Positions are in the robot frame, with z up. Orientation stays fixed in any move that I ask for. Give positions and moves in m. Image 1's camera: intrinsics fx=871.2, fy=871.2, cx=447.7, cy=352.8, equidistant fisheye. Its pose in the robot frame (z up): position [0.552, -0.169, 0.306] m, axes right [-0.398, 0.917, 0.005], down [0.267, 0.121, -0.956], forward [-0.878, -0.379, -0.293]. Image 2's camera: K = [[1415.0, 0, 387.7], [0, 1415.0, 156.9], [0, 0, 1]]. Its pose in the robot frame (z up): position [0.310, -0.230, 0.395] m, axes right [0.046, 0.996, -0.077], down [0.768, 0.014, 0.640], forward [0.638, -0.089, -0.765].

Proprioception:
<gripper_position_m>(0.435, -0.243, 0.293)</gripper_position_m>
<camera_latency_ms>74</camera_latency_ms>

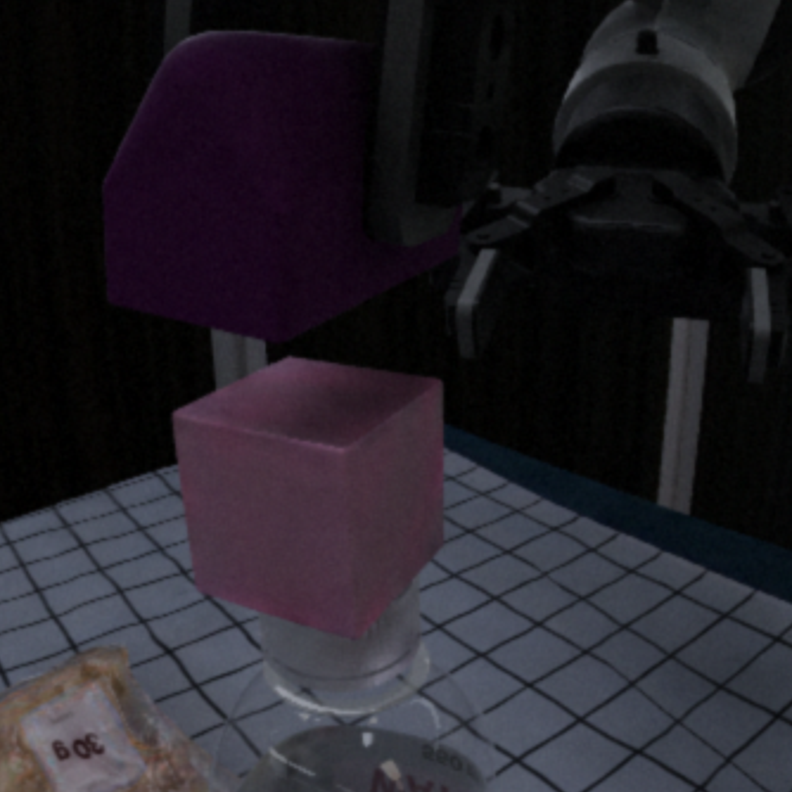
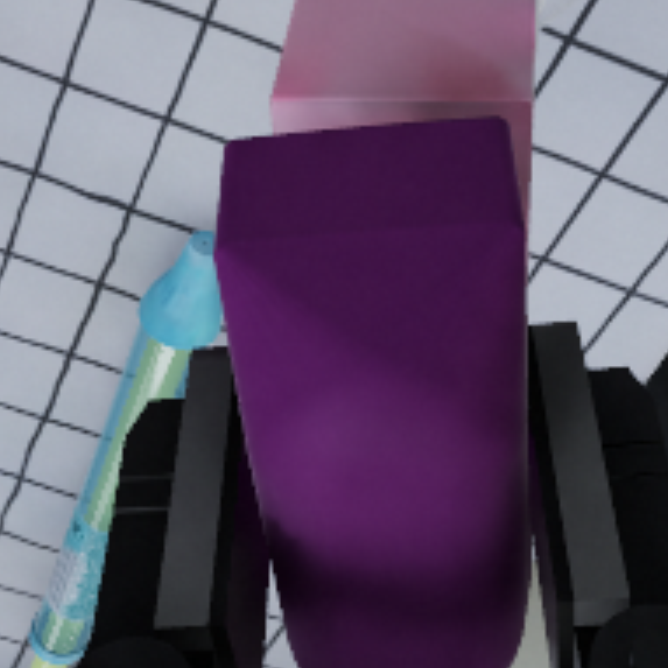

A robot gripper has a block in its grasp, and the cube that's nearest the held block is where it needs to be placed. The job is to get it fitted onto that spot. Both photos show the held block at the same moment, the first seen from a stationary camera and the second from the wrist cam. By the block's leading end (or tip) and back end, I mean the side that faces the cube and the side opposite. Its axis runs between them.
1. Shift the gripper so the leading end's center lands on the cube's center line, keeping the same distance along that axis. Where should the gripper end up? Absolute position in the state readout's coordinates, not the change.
(0.435, -0.242, 0.293)
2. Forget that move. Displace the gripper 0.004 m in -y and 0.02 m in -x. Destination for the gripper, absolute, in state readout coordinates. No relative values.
(0.415, -0.247, 0.293)
